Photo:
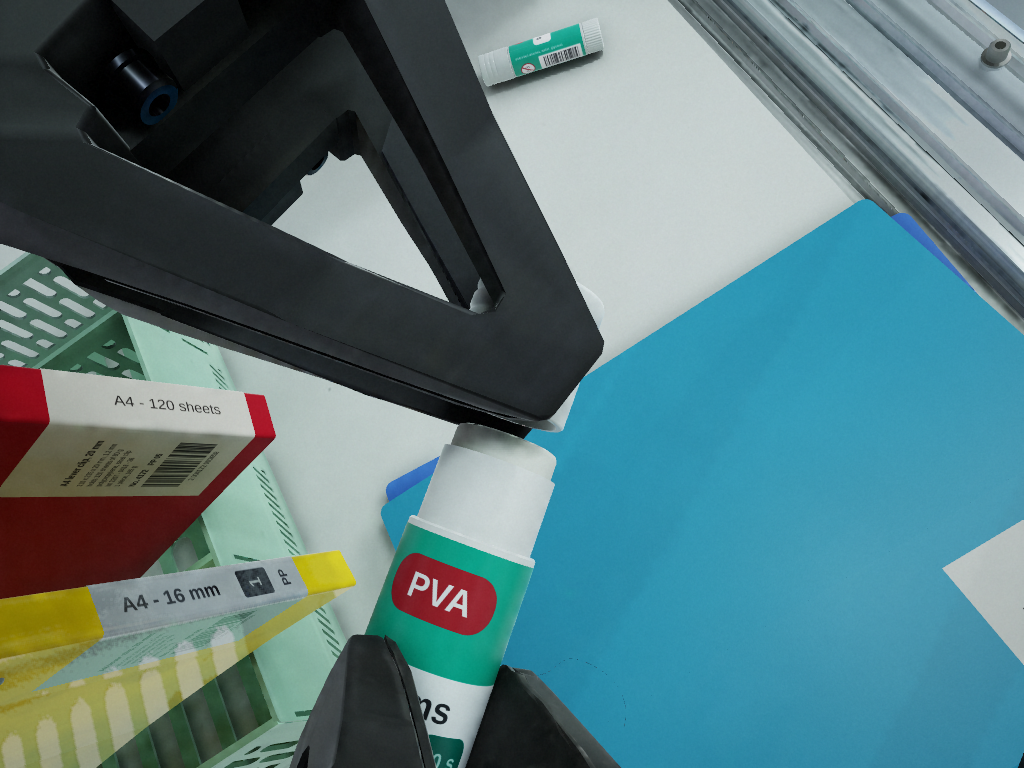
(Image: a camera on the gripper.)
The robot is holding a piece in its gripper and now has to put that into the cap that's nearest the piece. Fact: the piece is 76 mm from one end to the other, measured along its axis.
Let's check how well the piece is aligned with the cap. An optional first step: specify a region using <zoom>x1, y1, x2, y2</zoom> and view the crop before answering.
<zoom>280, 300, 700, 720</zoom>
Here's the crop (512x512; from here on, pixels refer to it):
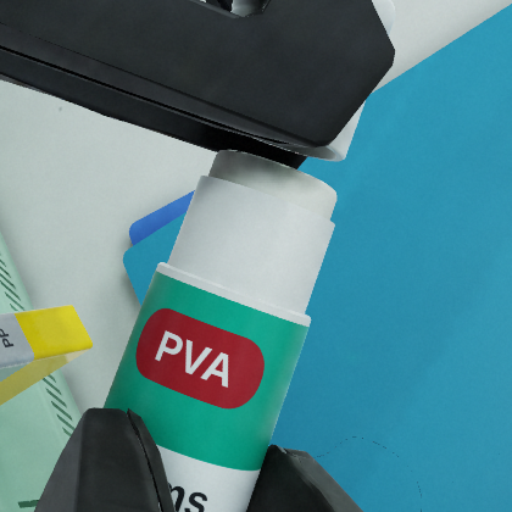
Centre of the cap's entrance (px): (268, 132)
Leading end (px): (278, 170)
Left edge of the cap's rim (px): (200, 106)
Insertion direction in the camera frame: [0.34, -0.92, 0.18]
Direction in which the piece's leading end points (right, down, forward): [0.34, -0.92, 0.19]
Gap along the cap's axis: 3.9 mm
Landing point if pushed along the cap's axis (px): (289, 140)
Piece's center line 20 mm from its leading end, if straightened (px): (220, 328)
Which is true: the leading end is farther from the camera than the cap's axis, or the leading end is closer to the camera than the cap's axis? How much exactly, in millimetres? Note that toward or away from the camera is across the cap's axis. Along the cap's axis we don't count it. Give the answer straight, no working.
0.5 mm farther
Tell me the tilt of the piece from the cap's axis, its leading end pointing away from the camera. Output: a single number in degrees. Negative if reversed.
0
